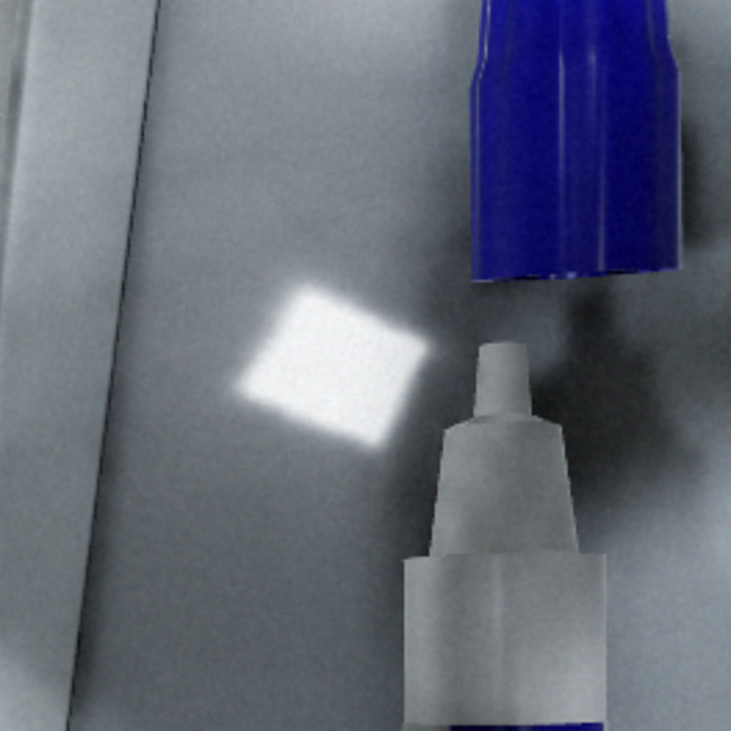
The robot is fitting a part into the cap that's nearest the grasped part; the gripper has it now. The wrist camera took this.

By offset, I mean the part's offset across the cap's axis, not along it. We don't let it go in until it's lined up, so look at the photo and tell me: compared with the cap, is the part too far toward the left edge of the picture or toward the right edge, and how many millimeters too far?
Toward the left edge, 6 mm

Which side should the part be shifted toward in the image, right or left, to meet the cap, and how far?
Right, 6 mm

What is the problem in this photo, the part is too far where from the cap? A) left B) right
A

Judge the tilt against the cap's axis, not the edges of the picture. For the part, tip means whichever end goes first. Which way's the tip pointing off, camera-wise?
Away from the camera.

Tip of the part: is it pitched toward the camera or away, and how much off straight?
Away, 9.4°
